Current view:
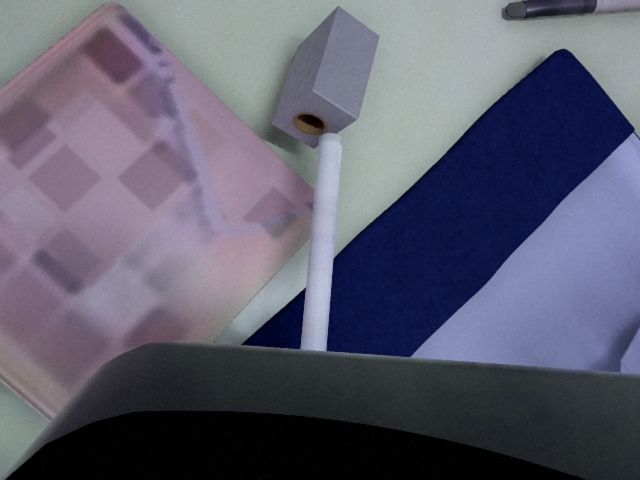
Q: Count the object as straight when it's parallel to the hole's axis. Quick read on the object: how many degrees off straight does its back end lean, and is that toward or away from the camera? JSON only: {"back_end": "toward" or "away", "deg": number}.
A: {"back_end": "away", "deg": 9}
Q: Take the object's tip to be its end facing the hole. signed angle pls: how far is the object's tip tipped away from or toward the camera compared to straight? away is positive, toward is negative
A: -9°
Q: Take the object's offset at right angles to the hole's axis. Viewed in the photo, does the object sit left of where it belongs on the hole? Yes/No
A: No
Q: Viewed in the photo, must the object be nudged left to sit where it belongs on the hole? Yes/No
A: Yes
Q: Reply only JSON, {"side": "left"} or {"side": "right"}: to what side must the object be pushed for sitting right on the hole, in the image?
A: {"side": "left"}
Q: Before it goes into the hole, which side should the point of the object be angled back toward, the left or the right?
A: It should be angled back toward the right.
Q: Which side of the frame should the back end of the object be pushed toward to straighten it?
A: Left
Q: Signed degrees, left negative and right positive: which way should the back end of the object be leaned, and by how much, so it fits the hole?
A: -10°
